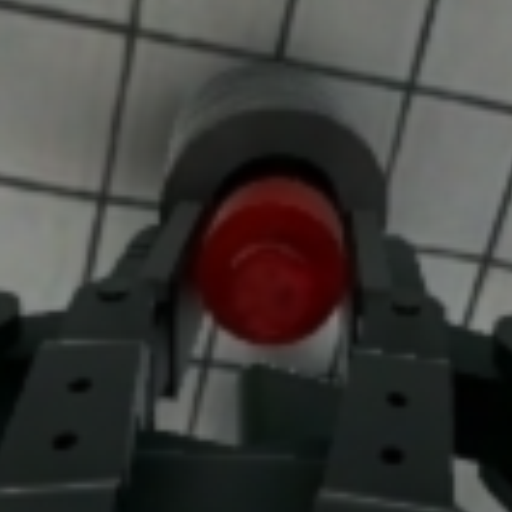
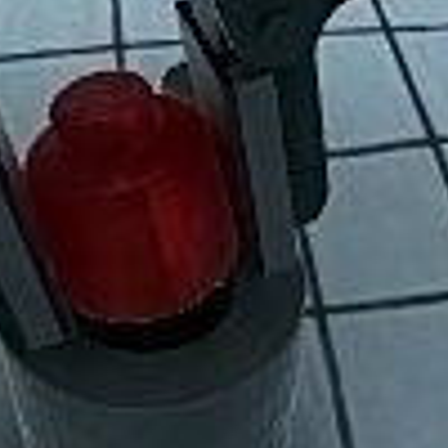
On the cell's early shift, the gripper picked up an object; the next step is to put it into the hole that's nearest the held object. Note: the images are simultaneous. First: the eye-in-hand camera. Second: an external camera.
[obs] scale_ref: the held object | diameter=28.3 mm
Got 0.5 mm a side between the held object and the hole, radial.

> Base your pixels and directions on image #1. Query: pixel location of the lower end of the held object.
(277, 242)

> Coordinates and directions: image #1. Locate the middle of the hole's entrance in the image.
(276, 215)

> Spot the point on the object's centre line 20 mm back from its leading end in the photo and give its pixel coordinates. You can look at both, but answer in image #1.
(270, 273)

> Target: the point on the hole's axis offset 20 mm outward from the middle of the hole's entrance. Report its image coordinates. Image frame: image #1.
(283, 259)

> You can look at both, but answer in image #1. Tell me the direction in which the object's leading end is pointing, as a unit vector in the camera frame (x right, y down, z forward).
[0.00, -0.09, 1.00]

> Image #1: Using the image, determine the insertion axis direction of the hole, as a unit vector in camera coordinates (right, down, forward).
[-0.14, -0.27, 0.95]

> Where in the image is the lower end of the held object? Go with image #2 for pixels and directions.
(148, 260)

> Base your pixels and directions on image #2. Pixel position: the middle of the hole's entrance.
(148, 280)

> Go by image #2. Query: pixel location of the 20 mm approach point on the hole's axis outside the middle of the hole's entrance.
(141, 189)

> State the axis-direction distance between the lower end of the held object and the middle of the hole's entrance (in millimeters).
8 mm

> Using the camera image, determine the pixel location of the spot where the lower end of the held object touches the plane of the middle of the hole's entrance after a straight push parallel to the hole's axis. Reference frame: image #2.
(150, 292)

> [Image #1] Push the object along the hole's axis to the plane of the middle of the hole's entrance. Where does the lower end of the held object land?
(274, 226)

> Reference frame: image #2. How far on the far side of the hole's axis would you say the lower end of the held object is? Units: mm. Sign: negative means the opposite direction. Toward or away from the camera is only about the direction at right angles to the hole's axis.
-3

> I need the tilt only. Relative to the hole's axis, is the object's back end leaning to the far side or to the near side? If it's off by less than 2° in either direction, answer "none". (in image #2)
Far side

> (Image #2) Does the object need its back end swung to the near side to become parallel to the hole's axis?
Yes

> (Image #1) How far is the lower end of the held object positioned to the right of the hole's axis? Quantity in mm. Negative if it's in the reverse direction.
-1

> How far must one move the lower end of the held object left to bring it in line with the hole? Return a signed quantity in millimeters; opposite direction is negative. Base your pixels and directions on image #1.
-1
